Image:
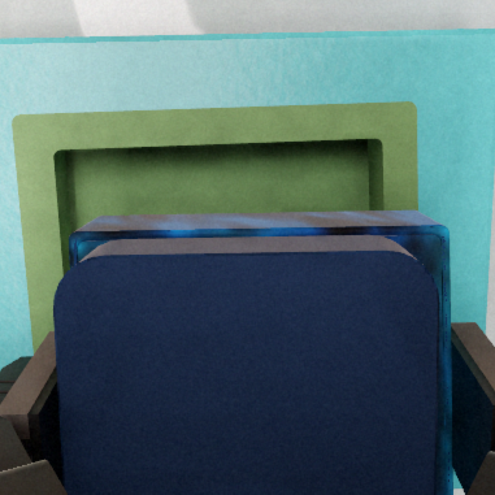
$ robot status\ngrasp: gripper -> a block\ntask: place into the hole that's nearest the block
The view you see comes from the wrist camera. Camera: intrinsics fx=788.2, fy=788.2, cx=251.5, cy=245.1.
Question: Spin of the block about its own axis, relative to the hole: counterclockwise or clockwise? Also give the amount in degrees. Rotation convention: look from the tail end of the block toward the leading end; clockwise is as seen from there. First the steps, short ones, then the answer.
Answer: Across its leading end, its midline runs from (102, 370) to (429, 366)
Matched to the hole, that would run from (102, 372) to (429, 364)
So it's rolled about 1° clockwise
=> 1° clockwise
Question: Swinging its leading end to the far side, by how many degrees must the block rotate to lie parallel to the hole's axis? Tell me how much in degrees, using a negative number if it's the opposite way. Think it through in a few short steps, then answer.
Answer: If it were straight, the block would be seen about 24° from end-on
It's seen about 18° from end-on
Its tail end leans 24 - 18 = 6° to the near side, so its leading end points to the far side
=> -6
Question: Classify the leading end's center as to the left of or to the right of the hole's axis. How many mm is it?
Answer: 4.4 mm right
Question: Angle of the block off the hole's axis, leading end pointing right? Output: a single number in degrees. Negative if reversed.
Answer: +3
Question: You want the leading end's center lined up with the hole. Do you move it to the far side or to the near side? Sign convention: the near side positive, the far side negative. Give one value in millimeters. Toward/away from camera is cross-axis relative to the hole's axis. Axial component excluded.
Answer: +11.2
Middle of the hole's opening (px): (231, 300)
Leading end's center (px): (265, 368)
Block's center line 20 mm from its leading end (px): (267, 403)
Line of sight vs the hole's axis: 18°
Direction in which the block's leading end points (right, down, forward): [0.00, -0.16, 0.99]
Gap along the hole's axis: 14.1 mm
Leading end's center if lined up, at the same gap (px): (234, 322)
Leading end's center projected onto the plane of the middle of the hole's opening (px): (260, 343)
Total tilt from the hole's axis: 7°
